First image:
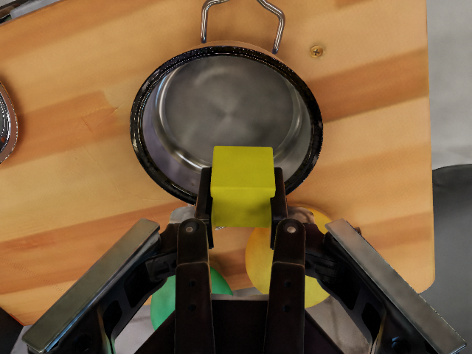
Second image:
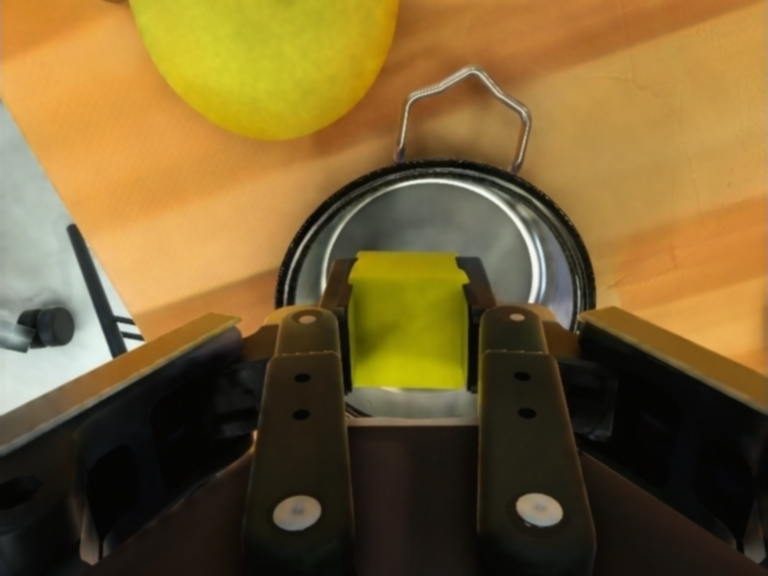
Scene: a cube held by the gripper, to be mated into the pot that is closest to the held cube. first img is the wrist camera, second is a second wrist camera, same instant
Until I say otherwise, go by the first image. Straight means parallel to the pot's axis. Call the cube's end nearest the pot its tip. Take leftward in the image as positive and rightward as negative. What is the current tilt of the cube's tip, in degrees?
2°
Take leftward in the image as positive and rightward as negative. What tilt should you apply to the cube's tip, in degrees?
-2°
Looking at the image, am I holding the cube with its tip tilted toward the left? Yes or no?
Yes
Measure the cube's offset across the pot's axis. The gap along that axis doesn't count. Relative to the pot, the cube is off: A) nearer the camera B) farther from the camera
B
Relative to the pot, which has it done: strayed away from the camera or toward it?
away
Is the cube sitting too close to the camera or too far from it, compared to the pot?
Too far
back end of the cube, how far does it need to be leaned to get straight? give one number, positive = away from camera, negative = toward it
-7°
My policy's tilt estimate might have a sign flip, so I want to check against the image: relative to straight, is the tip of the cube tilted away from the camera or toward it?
The tip is tilted toward the camera.
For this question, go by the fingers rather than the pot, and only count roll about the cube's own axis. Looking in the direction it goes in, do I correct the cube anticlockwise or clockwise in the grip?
anticlockwise
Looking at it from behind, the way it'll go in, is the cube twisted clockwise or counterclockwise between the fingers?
clockwise
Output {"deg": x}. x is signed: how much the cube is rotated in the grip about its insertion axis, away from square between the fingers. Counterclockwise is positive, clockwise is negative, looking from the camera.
{"deg": -2}
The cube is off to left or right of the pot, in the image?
Right
